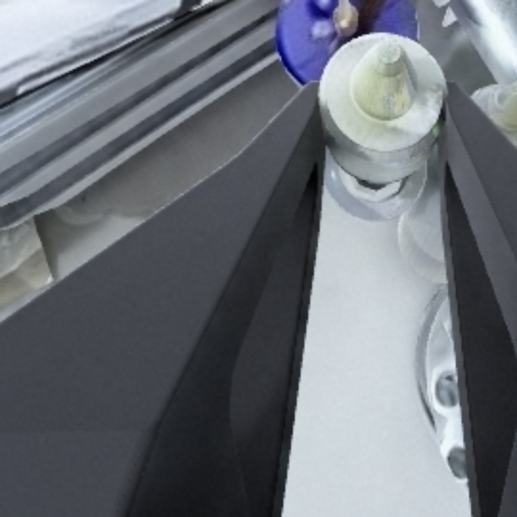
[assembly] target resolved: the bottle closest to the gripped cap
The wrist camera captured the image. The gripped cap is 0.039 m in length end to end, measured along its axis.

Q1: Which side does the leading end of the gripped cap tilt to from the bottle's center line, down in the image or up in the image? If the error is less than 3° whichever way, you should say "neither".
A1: down
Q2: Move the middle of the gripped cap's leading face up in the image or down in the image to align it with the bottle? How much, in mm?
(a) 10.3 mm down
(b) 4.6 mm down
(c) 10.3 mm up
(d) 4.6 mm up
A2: a
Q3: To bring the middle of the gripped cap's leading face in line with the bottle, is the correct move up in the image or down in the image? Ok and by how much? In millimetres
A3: 10.3 mm down
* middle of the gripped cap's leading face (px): [379, 125]
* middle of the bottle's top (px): [374, 167]
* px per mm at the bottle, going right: 3.6
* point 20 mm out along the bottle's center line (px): [372, 171]
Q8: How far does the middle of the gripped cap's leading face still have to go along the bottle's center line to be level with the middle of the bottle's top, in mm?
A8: Unclear when looking along the axis: about 49 to 68 mm. A side view would settle it.
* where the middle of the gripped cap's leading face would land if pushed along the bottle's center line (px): [381, 129]
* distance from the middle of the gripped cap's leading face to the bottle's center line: 10.5 mm
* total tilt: 14.8°
